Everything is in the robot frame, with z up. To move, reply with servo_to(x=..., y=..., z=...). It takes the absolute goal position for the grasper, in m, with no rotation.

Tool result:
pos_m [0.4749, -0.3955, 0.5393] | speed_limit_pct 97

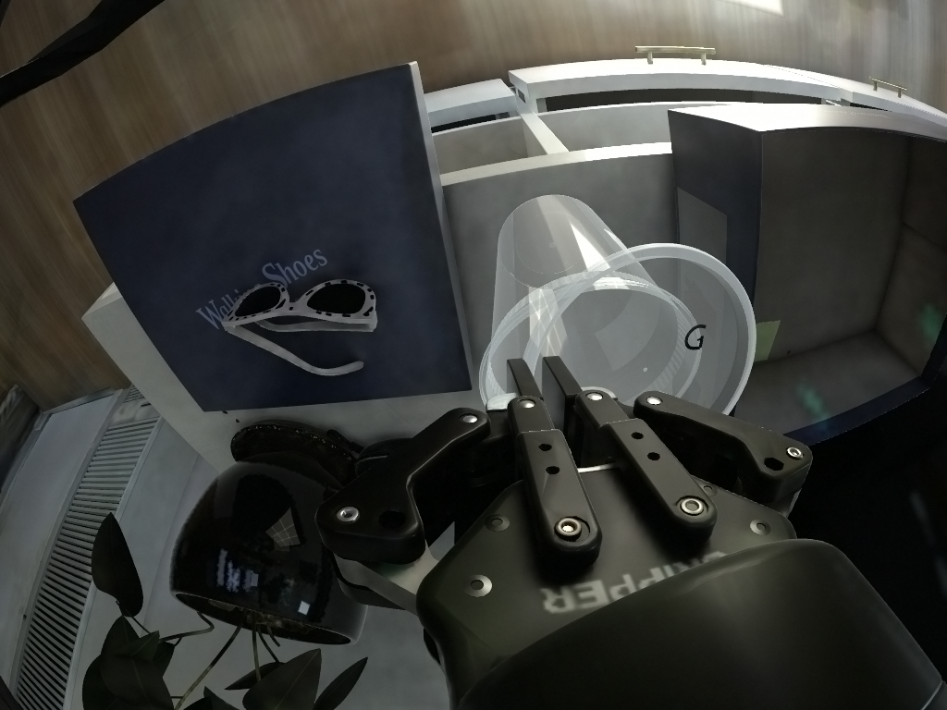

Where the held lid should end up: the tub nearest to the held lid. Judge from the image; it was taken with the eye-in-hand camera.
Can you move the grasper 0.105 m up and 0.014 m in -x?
servo_to(x=0.4609, y=-0.3955, z=0.6443)
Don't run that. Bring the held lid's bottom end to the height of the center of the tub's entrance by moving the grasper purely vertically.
servo_to(x=0.4749, y=-0.3955, z=0.5226)
